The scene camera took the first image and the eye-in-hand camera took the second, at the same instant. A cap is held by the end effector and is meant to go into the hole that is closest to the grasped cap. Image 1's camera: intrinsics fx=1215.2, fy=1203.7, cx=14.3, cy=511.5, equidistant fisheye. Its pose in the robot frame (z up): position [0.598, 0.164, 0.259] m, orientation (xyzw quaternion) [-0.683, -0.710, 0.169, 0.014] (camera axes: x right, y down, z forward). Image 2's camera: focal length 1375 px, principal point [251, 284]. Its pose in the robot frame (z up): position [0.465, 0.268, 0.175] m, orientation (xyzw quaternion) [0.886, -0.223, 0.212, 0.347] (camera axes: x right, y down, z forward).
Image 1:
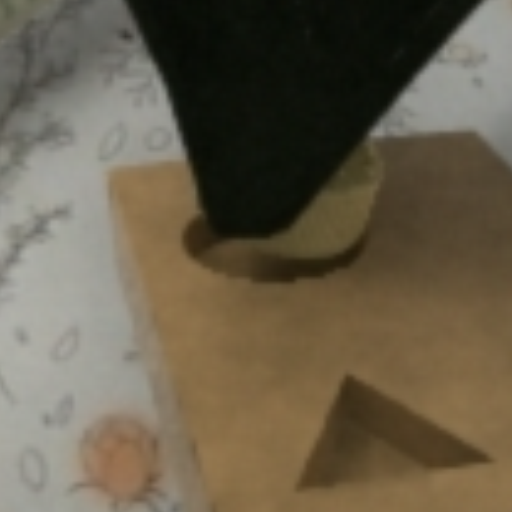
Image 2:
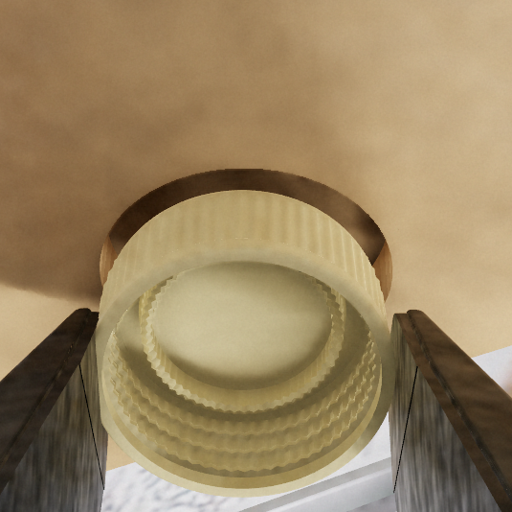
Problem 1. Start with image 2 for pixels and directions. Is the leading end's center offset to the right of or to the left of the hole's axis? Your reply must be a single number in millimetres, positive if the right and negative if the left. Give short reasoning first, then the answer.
Leading end at [242, 306], hole at [246, 276]
Gap along the axis ≈ 4.5 mm
Pushed straight in, it lands at [243, 275]
Its miss has a component of 3.0 px to the left
Scale that way ≈ 9.15 px/mm
Offset = 3.0 / 9.15 = 0.3 mm
Final answer: -0.3
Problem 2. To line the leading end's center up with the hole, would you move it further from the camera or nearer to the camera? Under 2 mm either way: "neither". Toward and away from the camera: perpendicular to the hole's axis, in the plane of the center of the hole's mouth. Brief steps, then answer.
Image 2: leading end at [242, 306], hole at [246, 276]
Image 1: leading end at [275, 211], hole at [274, 235]
Let g be the gap along the axis, d the offset away from image 2's camera, and s the offset to the right in image 2
s ≈ -0.3 mm
In image 2 it looks 3.2 mm out along the axis: 0.73 g + 0.68 d = 3.2
In image 1 it looks 0.3 mm across the axis (right is positive): -0.96 d - 0.27 s = 0.3
Solving: g = 4.6 mm, d = -0.2 mm
Final answer: neither
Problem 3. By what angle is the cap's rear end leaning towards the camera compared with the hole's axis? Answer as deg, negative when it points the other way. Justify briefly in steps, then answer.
If it were straight, the cap would be seen about 48° from end-on
It's seen about 33° from end-on
Its rear end leans 48 - 33 = 15° nearer to the camera, so its leading end points further from the camera
Final answer: 15
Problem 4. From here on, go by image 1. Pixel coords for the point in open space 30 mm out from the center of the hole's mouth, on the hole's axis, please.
[268, 72]
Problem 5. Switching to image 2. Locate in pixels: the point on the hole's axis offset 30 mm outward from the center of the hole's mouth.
[241, 509]
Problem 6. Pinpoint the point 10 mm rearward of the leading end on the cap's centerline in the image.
[242, 360]
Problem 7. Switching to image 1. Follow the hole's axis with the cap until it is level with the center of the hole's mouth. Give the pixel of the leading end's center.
[276, 234]
